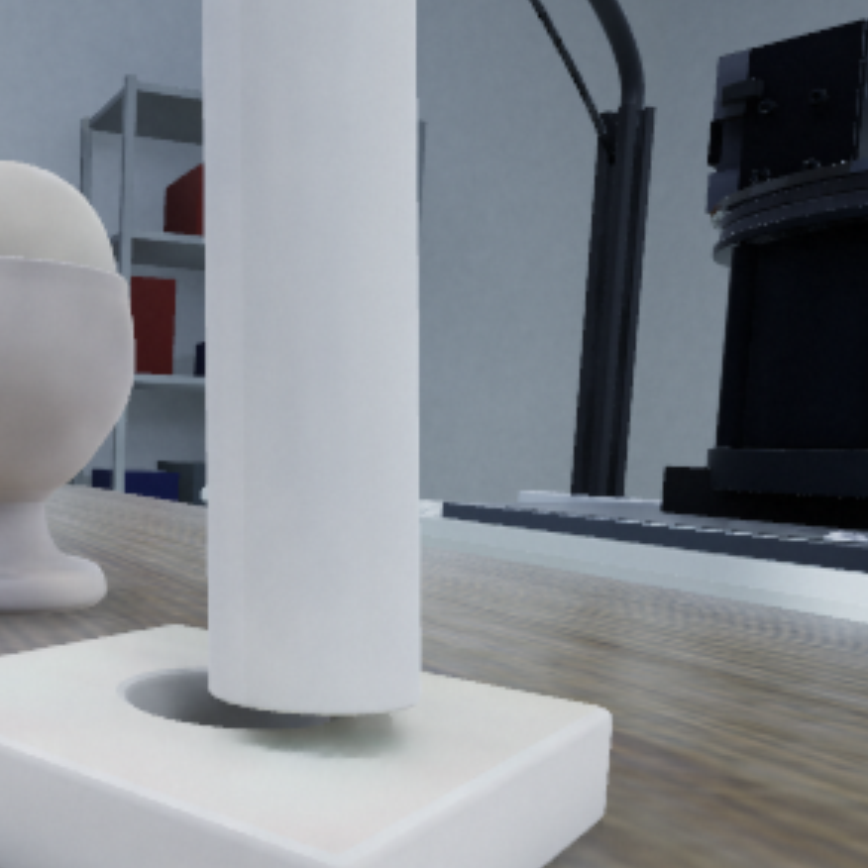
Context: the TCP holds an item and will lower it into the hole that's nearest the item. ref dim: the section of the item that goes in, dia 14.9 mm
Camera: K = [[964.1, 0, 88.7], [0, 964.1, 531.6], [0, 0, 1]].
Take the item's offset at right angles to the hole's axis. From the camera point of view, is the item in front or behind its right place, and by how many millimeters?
In front, 7 mm
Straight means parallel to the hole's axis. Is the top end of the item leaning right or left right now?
Left
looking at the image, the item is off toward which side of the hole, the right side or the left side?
the right side
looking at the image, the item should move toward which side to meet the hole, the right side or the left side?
the left side
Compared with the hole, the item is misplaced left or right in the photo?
Right
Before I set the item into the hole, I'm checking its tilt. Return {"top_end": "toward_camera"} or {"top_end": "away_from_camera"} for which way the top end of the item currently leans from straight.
{"top_end": "away_from_camera"}
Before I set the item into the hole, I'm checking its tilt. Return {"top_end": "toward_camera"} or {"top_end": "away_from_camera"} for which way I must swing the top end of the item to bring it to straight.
{"top_end": "toward_camera"}
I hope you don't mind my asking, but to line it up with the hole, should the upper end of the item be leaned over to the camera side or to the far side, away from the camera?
Camera side
